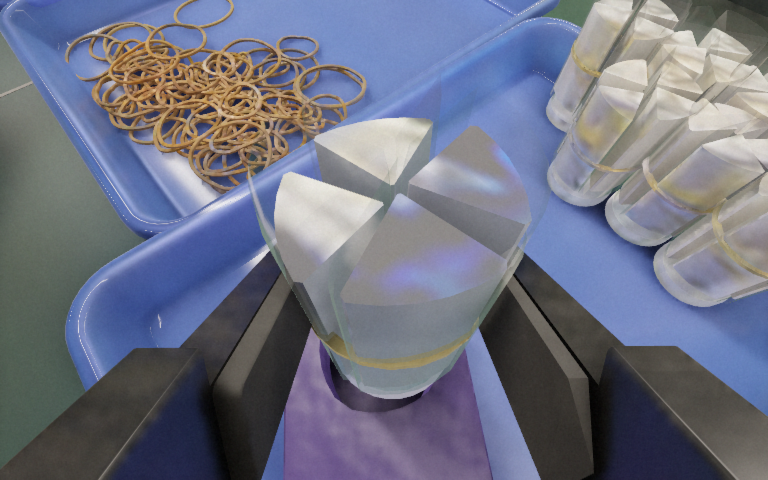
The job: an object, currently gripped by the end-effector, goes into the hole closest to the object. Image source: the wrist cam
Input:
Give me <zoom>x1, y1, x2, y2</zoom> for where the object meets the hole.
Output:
<zoom>290, 50, 670, 430</zoom>
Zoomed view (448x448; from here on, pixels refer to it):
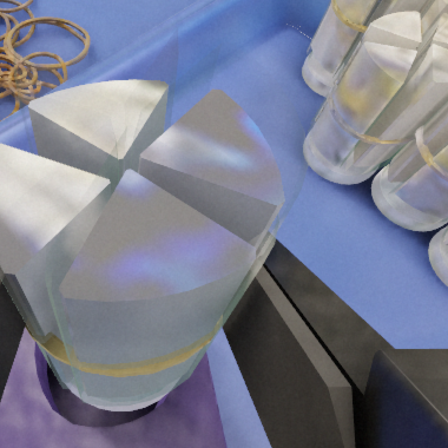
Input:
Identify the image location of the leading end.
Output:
(119, 339)
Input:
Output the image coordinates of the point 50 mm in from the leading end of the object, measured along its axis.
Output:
(122, 240)
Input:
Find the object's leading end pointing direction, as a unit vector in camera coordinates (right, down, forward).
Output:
[0.01, 0.56, 0.83]
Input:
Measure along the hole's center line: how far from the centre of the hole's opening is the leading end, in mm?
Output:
Hard to tell when looking along the axis: roughly 7 to 21 mm. A side view would settle it.
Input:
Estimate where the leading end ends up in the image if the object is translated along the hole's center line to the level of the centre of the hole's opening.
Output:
(119, 347)
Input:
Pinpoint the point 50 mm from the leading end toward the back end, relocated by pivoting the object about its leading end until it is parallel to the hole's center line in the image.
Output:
(128, 271)
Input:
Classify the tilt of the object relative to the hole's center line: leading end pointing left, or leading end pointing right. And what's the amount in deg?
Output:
Right, 1 degree
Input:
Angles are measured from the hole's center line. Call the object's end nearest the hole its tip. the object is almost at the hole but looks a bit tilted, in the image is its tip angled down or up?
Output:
its tip is angled down.
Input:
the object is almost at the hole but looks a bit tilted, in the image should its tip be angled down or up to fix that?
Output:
its tip should be angled up.
